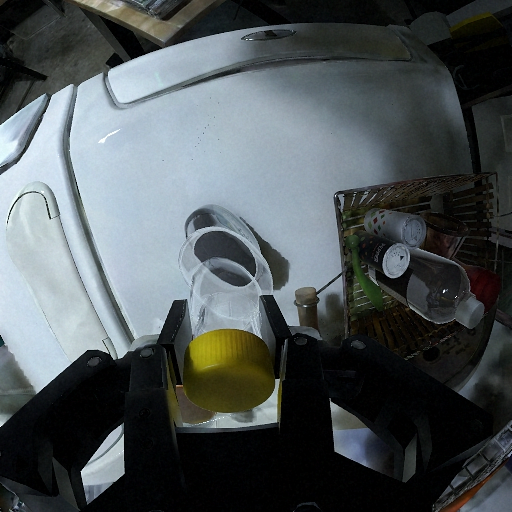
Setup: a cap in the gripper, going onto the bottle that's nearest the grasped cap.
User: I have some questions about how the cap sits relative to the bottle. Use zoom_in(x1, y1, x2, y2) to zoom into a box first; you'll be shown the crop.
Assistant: zoom_in(160, 270, 290, 400)
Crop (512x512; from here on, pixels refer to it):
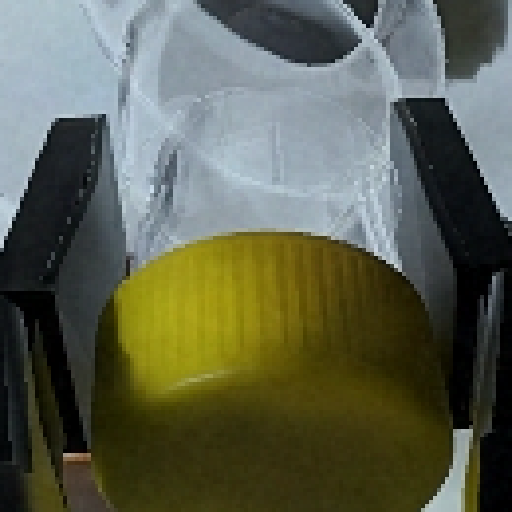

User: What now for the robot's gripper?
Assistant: Tilt the cap's tail end 10° to the near side, pivoting on its leading end. Move the cap 3.7 mm to the near side. Then slide it straight on.

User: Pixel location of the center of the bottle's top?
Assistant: [267, 298]

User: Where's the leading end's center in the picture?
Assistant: [264, 351]

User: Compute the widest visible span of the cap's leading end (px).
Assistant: 335

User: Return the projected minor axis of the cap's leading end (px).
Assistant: 217

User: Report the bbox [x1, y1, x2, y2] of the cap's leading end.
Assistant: [96, 228, 430, 447]

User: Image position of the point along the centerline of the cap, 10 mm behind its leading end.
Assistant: [270, 426]

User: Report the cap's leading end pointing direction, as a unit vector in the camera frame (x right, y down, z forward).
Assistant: [-0.14, -0.44, 0.89]

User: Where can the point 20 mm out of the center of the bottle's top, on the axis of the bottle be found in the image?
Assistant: [276, 426]

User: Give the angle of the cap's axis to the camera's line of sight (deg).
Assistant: 49

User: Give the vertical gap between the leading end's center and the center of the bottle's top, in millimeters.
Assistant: 4.3

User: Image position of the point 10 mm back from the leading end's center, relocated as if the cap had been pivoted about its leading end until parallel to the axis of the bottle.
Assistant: [268, 414]

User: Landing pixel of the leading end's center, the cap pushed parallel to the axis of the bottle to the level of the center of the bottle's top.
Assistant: [263, 326]
